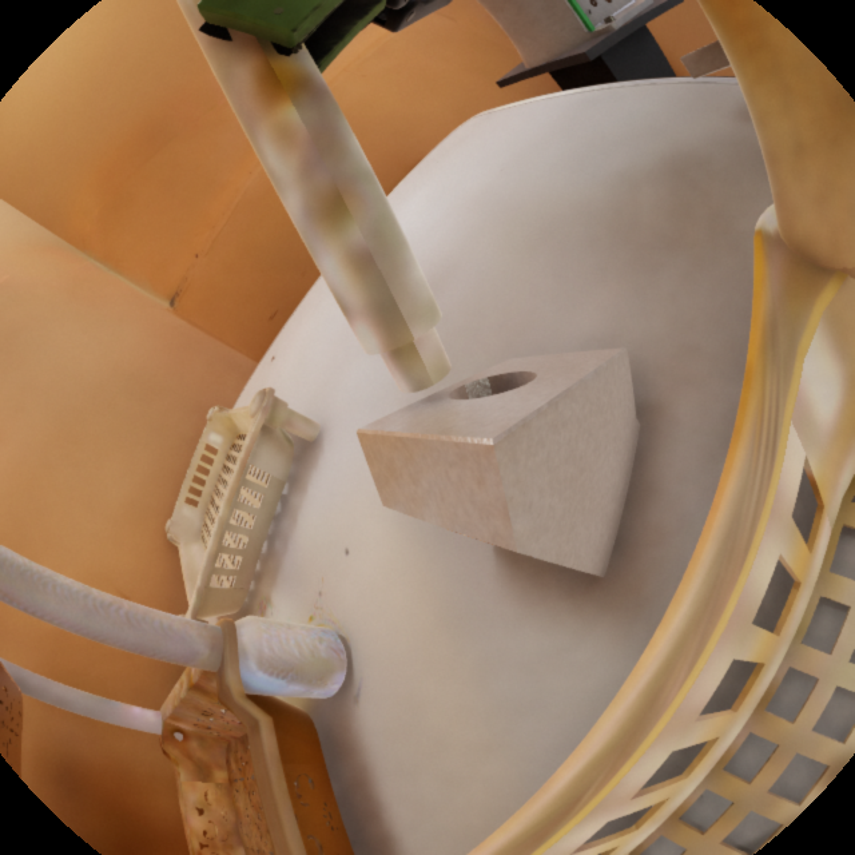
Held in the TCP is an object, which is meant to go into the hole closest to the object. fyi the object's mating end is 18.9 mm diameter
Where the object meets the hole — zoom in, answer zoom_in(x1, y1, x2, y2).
zoom_in(210, 130, 600, 520)
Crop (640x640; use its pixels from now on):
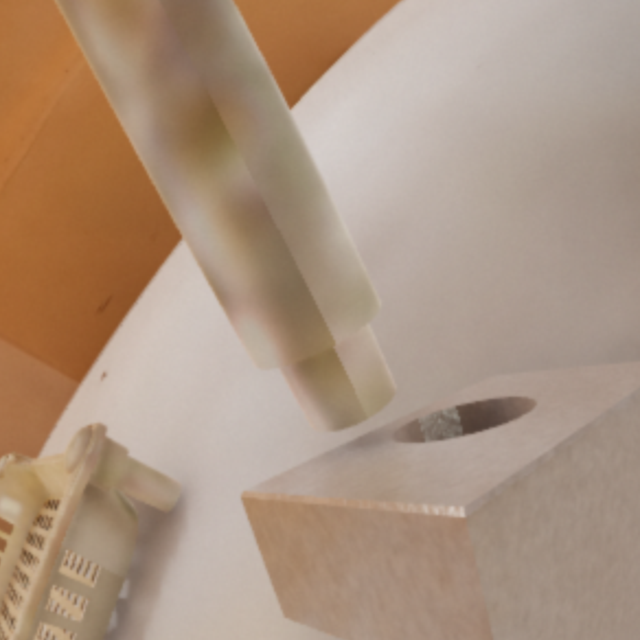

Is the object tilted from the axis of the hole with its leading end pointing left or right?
Right

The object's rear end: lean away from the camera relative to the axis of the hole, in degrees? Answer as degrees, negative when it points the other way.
-16

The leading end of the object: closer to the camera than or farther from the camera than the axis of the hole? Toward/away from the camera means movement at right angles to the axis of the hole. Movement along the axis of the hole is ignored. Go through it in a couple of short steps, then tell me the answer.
Leading end at (353, 405), hole at (463, 418)
Gap along the axis ≈ 4.6 mm
Pushed straight in, it lands at (362, 435)
Its miss has a component of 9.8 px farther from the camera
Scale that way ≈ 1.42 px/mm
Offset = 9.8 / 1.42 = 6.9 mm
=> Farther
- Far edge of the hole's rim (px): (454, 406)
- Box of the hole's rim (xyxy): [391, 396, 536, 443]
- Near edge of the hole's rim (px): (475, 433)
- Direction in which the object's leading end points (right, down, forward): [0.41, 0.77, 0.50]
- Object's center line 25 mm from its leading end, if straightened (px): (303, 236)
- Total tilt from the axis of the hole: 18°
